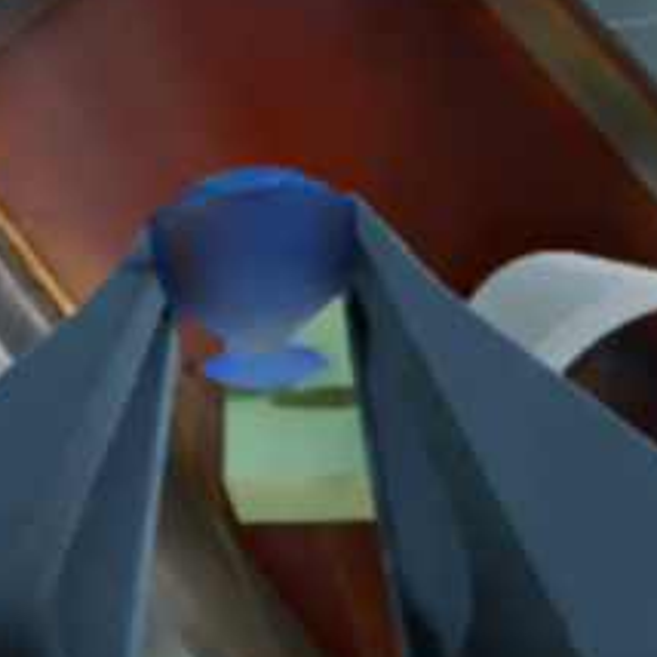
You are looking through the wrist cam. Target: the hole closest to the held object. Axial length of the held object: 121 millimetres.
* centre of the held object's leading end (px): (268, 382)
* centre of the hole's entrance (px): (333, 397)
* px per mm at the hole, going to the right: 3.6
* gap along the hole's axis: 5.2 mm
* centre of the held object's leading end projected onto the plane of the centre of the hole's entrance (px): (269, 389)
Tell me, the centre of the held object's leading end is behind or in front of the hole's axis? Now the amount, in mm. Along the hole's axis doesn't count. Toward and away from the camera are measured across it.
behind, 2.5 mm
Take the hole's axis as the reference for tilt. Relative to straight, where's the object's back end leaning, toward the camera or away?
It's leaning toward the camera.
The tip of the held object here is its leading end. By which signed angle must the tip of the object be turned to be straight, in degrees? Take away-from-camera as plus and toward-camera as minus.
-9°
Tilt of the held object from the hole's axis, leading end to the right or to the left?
left
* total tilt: 9°
